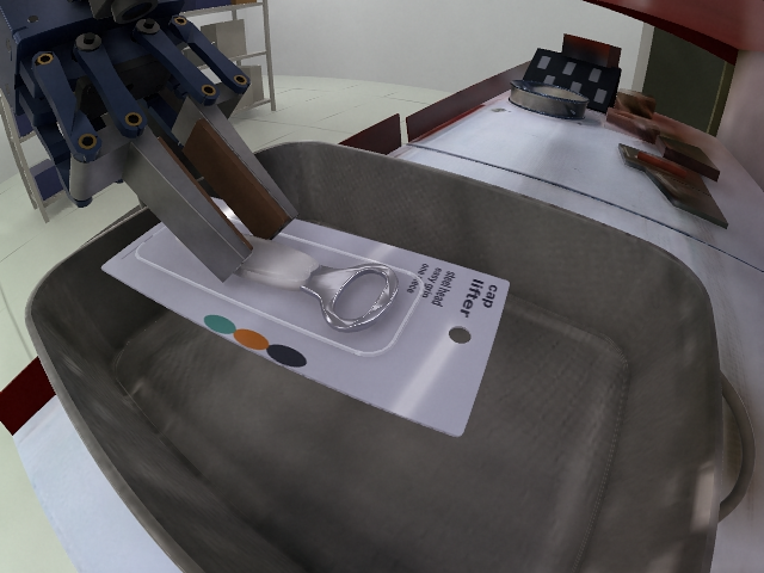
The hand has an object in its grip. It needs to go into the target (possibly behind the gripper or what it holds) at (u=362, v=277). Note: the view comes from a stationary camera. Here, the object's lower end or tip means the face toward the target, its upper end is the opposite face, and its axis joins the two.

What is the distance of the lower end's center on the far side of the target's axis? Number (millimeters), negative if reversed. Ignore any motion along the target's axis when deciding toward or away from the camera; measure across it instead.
-4

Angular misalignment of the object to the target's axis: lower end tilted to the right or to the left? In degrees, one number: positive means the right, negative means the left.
-1

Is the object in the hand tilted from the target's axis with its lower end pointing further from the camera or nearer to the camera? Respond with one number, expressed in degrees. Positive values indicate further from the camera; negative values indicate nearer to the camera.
1
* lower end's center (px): (279, 274)
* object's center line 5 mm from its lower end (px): (278, 263)
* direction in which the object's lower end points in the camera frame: [-0.04, 0.75, 0.66]
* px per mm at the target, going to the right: 2.5
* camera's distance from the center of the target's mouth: 15.5 cm
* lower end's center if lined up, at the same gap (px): (362, 258)
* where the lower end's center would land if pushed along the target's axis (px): (283, 292)
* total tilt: 2°
